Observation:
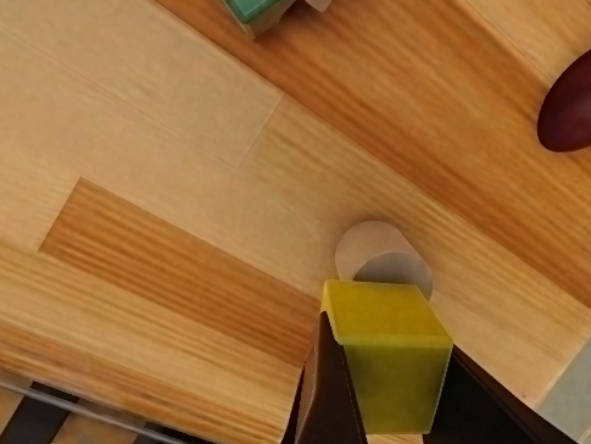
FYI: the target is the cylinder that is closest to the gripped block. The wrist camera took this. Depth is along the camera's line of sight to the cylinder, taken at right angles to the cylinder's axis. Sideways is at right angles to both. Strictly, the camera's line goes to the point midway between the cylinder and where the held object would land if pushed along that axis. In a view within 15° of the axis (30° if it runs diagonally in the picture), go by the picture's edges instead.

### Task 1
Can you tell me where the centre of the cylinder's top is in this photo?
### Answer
(391, 292)
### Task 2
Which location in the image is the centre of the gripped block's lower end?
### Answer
(364, 322)
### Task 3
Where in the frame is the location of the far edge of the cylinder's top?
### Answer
(406, 326)
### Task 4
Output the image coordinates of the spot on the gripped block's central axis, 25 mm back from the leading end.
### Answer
(383, 379)
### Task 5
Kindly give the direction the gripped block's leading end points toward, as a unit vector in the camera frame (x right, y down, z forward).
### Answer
[-0.16, -0.26, 0.95]
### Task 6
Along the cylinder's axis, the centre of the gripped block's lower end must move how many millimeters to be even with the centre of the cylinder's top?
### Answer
2.2 mm
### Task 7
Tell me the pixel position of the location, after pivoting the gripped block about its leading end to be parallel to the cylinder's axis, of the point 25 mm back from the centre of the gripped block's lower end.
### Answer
(385, 380)
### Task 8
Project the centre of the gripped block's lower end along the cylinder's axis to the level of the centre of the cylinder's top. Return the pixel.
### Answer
(362, 318)
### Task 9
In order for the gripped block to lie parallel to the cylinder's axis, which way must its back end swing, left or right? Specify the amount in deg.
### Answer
Right, 1 deg
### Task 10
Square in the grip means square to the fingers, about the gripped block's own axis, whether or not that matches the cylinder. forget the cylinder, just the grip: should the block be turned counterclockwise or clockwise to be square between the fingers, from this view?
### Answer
clockwise
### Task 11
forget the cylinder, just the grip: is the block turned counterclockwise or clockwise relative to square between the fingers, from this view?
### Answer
counterclockwise
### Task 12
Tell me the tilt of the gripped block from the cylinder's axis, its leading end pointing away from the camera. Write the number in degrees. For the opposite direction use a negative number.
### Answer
+1
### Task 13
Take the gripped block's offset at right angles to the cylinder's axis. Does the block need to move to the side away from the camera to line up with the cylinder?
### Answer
No
